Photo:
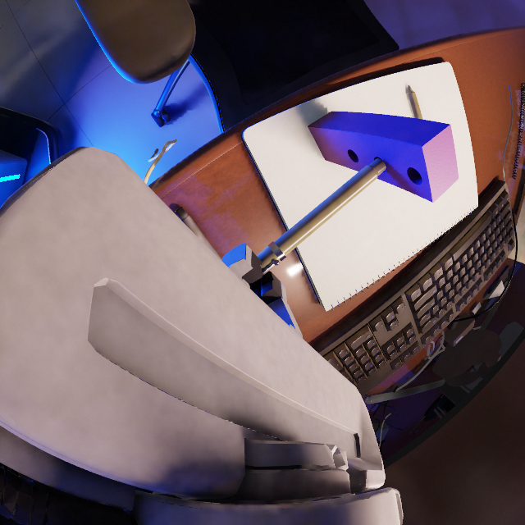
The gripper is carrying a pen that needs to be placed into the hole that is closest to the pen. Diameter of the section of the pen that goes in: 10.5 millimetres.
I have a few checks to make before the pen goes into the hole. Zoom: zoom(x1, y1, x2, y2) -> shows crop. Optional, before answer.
zoom(330, 130, 430, 230)
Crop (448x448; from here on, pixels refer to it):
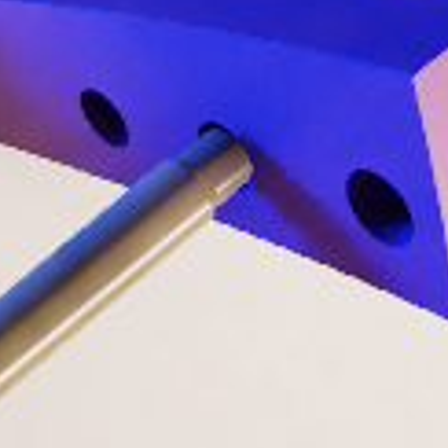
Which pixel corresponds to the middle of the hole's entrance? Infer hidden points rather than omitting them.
(226, 155)
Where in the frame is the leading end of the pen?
(231, 153)
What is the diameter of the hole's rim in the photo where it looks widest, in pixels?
81 px
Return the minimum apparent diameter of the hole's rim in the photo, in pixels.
39 px
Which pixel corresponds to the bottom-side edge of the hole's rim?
(250, 188)
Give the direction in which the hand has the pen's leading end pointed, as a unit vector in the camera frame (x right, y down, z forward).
[0.76, -0.64, -0.07]
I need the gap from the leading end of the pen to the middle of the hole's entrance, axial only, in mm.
1.4 mm
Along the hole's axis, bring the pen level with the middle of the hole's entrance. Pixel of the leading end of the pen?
(237, 148)
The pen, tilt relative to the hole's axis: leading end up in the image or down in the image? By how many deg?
Up, 2.8 deg
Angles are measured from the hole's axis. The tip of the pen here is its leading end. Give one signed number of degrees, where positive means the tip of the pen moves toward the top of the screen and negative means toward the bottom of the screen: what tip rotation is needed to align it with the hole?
-2.8
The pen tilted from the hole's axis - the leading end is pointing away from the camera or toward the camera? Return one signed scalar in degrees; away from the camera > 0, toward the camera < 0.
-1.3
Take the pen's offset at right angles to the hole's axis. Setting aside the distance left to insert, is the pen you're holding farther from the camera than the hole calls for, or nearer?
Nearer
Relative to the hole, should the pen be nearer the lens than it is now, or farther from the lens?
Farther
